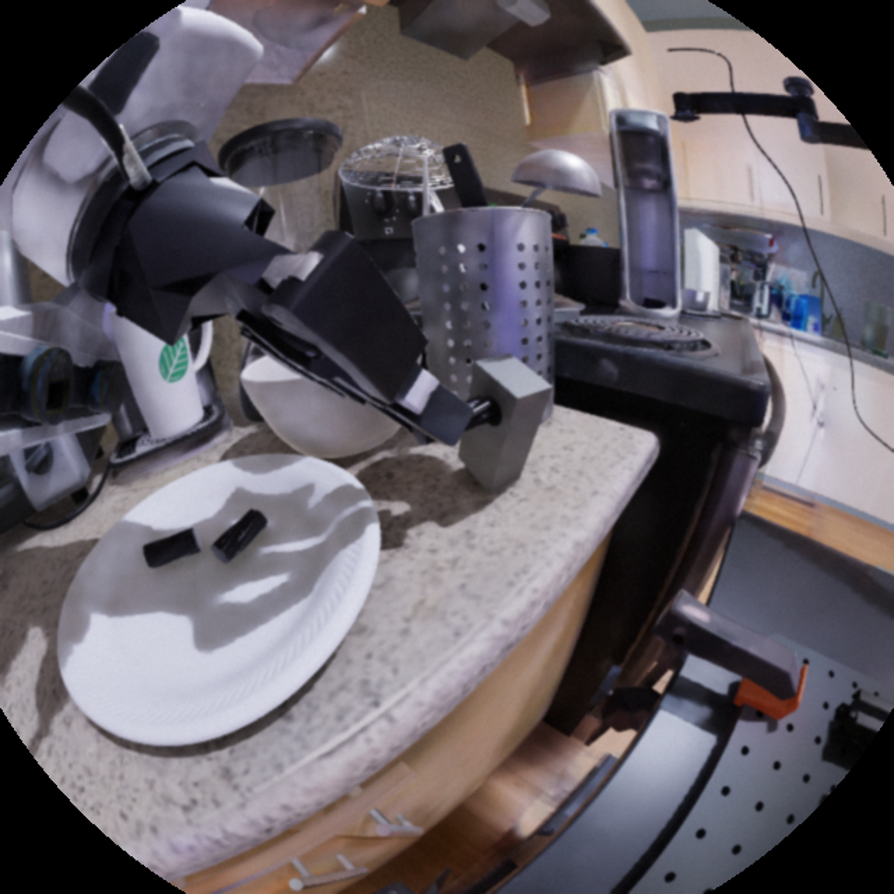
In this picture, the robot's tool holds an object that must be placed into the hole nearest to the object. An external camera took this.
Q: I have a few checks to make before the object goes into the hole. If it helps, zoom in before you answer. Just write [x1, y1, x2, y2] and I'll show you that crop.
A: [390, 370, 530, 510]
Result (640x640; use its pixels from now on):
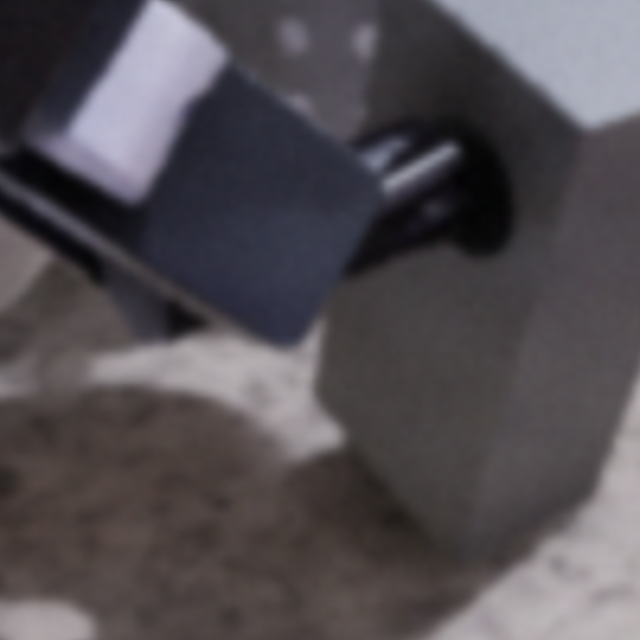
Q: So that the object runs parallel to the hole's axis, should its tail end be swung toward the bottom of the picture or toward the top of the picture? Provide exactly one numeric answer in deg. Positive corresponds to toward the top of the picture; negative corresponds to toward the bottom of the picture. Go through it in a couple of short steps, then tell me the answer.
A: Leading end at (432, 178)
30 mm back along its center line: (214, 252)
If it were straight, that would be at (214, 252)
The difference has a component of 0.3 px toward the top of the picture
At about 9.2 px/mm, that's 0.3 / 9.2 = 0.0 mm
Its tail end leans asin(0.0 / 30) = 0° that way
Final answer: 0
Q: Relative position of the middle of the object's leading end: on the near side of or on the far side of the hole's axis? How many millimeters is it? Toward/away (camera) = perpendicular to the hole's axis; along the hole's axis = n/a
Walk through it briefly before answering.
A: Leading end at (432, 178), hole at (463, 187)
Gap along the axis ≈ 4.3 mm
Pushed straight in, it lands at (460, 169)
Its miss has a component of 3.1 px to the near side
Scale that way ≈ 4.81 px/mm
Offset = 3.1 / 4.81 = 0.6 mm
Final answer: 0.6 mm to the near side
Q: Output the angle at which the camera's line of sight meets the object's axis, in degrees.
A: 56
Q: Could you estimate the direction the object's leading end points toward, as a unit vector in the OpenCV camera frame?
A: [0.84, -0.32, 0.44]
